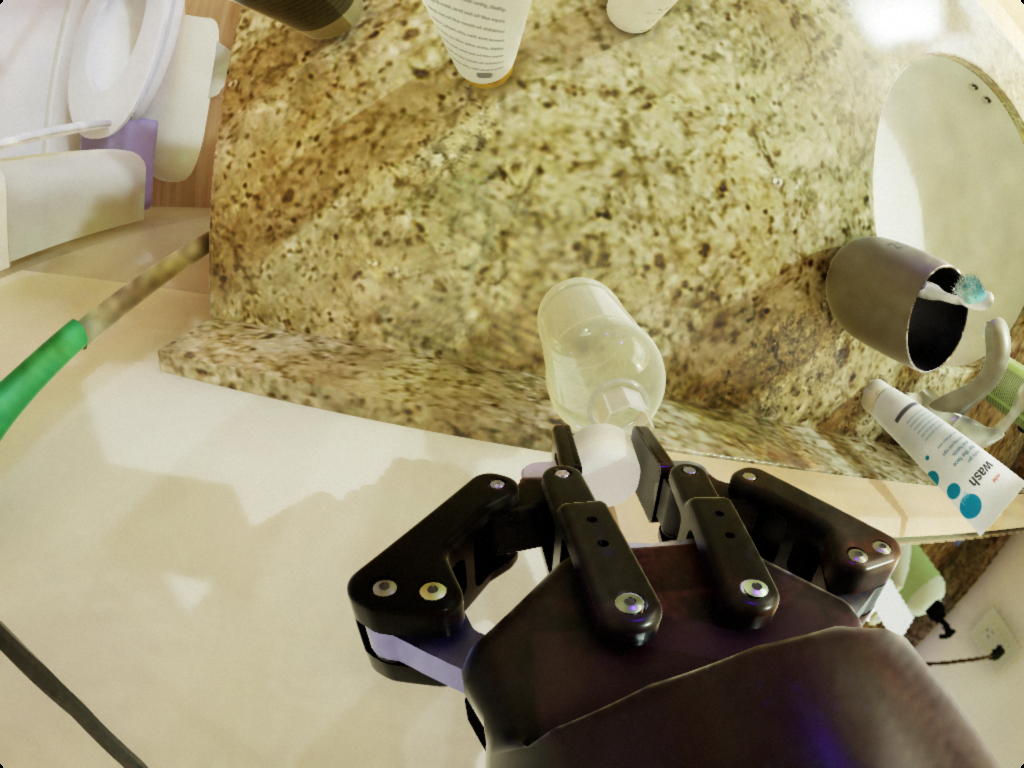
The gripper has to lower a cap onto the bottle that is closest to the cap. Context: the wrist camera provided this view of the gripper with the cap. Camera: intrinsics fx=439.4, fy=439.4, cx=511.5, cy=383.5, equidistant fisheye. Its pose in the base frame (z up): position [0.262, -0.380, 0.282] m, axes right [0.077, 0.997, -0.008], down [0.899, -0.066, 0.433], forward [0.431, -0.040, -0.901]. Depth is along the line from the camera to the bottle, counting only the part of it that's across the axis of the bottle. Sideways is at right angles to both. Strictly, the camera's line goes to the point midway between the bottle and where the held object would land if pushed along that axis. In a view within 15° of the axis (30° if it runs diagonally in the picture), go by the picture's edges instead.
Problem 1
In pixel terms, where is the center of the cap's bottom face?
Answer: [598, 452]
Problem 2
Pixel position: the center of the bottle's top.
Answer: [627, 428]
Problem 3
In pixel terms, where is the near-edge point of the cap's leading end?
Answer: [588, 425]
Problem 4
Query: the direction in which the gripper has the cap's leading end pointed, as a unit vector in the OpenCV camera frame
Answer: [0.03, -0.44, 0.90]
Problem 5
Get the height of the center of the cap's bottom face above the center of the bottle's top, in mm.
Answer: 4.4 mm
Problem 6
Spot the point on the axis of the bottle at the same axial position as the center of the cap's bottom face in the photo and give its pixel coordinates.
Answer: [630, 434]
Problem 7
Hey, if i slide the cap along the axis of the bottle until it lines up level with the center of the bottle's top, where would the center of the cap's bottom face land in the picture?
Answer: [597, 446]
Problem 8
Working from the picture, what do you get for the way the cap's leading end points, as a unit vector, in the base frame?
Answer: [-0.01, 0.02, -1.00]
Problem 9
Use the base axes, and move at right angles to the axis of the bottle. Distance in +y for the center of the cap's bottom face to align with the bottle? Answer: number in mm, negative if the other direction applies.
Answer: 12.4
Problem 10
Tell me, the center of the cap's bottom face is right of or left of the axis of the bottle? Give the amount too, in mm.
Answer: Left, 14.1 mm
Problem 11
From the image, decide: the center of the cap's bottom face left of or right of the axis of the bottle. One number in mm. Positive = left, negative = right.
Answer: 14.1
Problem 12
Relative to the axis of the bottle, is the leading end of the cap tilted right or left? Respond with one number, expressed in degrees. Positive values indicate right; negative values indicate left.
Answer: 1
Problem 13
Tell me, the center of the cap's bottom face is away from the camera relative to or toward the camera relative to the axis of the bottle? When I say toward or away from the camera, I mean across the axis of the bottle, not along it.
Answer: Away
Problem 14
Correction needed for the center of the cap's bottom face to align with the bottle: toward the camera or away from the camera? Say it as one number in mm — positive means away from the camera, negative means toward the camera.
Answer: -3.3
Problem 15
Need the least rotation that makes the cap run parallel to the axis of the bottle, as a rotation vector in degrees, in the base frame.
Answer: [-1, 0, 0]
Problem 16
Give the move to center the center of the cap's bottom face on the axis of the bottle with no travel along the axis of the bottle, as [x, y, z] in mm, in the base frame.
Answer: [-7.5, 12.4, 0.0]
